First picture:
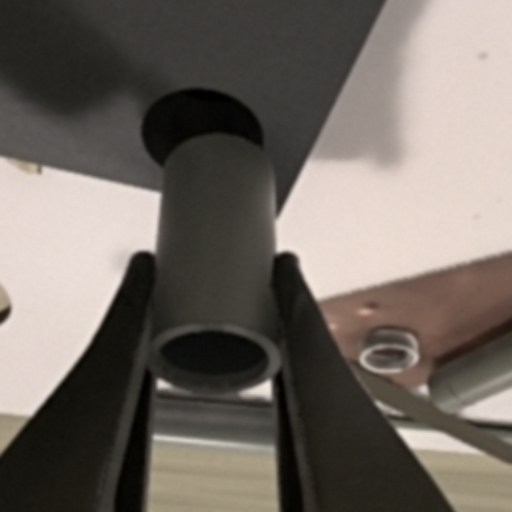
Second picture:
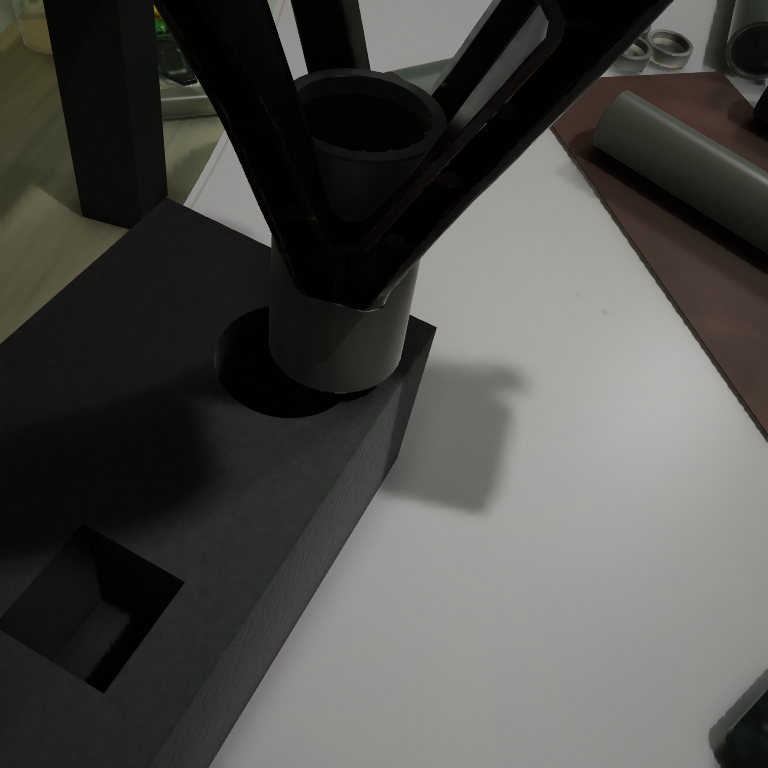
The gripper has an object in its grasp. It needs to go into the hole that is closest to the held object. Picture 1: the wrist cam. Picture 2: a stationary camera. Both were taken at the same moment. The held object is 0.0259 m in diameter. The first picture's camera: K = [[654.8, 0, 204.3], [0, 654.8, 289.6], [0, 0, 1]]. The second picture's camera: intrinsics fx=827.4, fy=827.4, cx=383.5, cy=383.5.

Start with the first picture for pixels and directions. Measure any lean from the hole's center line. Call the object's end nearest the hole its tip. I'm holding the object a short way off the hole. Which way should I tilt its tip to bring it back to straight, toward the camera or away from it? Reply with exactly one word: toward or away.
toward

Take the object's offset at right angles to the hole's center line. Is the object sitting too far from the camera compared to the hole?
Yes

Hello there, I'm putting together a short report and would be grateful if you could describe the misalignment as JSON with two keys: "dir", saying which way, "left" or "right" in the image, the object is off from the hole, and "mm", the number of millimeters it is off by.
{"dir": "right", "mm": 5}

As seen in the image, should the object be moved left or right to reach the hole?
Left

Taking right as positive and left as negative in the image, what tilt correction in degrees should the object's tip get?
3°

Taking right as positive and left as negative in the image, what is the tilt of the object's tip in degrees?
-3°

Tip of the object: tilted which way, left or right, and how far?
3° to the left
